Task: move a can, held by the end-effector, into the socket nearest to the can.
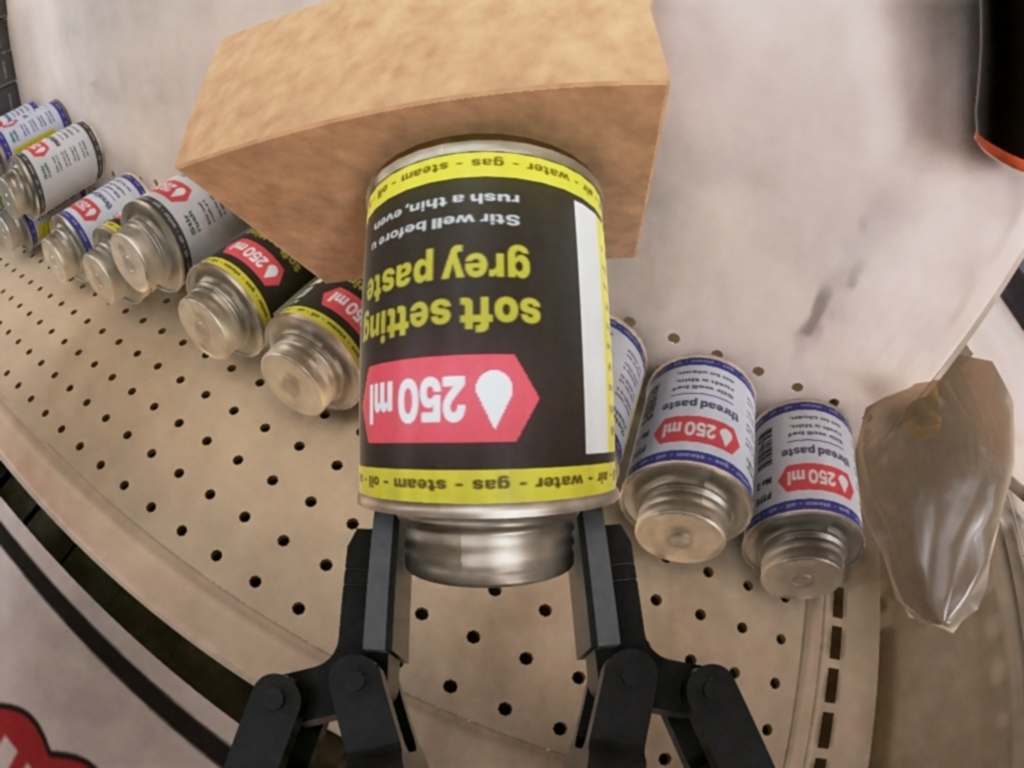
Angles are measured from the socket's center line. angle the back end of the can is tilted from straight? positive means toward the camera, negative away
-3°

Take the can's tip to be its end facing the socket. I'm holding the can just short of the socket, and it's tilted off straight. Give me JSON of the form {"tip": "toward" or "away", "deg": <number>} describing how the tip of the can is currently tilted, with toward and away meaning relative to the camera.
{"tip": "toward", "deg": 3}

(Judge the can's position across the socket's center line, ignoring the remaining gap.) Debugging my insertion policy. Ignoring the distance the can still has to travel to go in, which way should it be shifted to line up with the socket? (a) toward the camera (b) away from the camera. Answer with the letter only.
b
